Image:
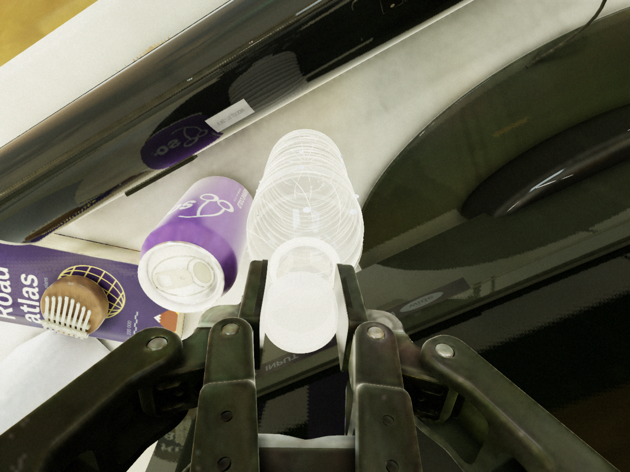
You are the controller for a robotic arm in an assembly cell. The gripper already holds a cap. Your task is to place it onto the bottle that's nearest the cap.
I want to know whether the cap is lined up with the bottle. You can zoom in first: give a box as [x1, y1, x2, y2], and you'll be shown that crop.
[250, 220, 380, 350]
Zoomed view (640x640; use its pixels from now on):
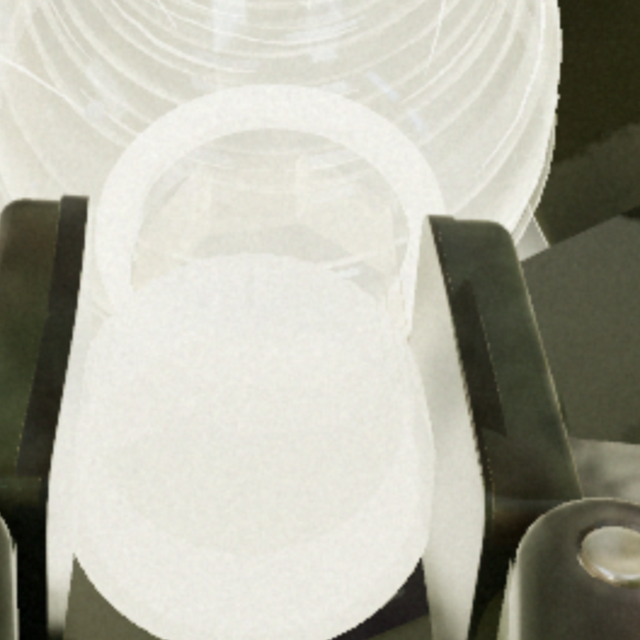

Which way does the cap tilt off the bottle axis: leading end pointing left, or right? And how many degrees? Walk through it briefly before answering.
Leading end at (249,416)
10 mm back along its center line: (250,474)
If it were straight, that would be at (247,497)
The difference has a component of 2.8 px right
At about 12.98 px/mm, that's 2.8 / 12.98 = 0.2 mm
Its tail end leans asin(0.2 / 10) = 1° that way, so its leading end points left
=> 1° left

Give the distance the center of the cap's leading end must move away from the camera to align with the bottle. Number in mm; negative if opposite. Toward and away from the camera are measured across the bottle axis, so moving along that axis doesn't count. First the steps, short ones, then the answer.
Leading end at (249,416), bottle at (273,327)
Gap along the axis ≈ 5.6 mm
Pushed straight on, it lands at (250,374)
Its miss has a component of 48.0 px farther from the camera
Scale that way ≈ 9.62 px/mm
Offset = 48.0 / 9.62 = 5.0 mm
=> -5.0

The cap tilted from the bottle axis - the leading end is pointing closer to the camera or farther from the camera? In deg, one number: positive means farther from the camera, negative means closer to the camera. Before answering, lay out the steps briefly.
Leading end at (249,416)
10 mm back along its center line: (250,474)
If it were straight, that would be at (247,497)
The difference has a component of 20.6 px closer to the camera
At about 10.11 px/mm, that's 20.6 / 10.11 = 2.0 mm
Its tail end leans asin(2.0 / 10) = 12° that way, so its leading end points farther from the camera
=> +12

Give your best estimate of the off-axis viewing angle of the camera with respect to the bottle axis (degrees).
35

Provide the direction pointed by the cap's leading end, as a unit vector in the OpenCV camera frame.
[-0.05, -0.27, 0.96]
